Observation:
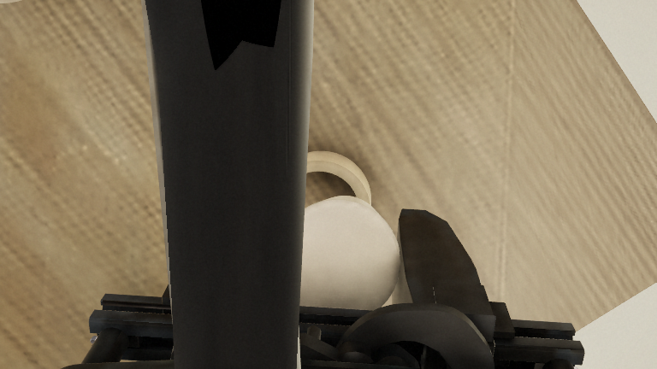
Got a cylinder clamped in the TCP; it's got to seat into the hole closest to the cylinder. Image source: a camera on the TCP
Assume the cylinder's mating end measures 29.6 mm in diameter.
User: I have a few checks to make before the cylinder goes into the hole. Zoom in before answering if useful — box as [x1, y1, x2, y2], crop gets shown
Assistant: [220, 89, 500, 369]
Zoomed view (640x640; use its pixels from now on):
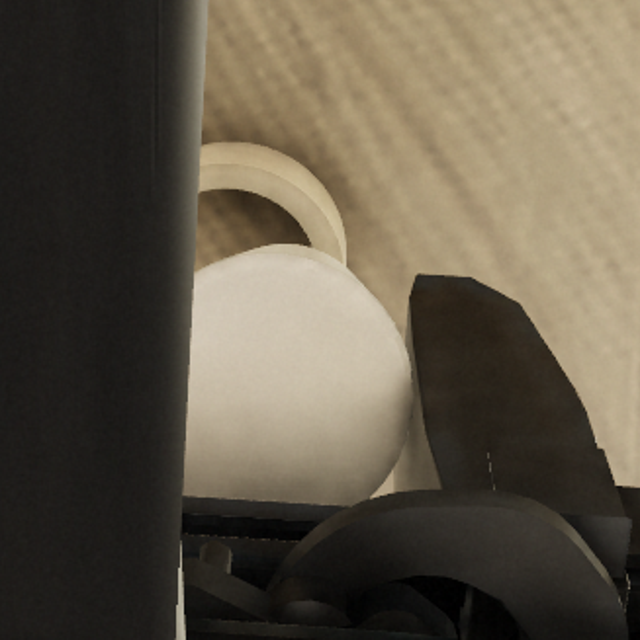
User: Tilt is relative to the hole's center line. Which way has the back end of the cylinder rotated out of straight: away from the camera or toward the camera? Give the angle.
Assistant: Toward the camera, 17°
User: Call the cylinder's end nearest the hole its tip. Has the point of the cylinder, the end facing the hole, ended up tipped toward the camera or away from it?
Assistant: Away from it
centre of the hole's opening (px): (227, 277)
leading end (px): (285, 334)
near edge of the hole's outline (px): (242, 189)
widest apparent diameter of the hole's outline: 186 px
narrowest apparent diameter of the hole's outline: 173 px
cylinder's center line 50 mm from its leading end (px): (271, 363)
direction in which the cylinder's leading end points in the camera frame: [0.06, 0.00, 1.00]
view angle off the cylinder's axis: 5°
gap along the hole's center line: 20.6 mm
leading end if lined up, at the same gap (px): (216, 319)
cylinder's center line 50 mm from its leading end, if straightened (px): (268, 474)
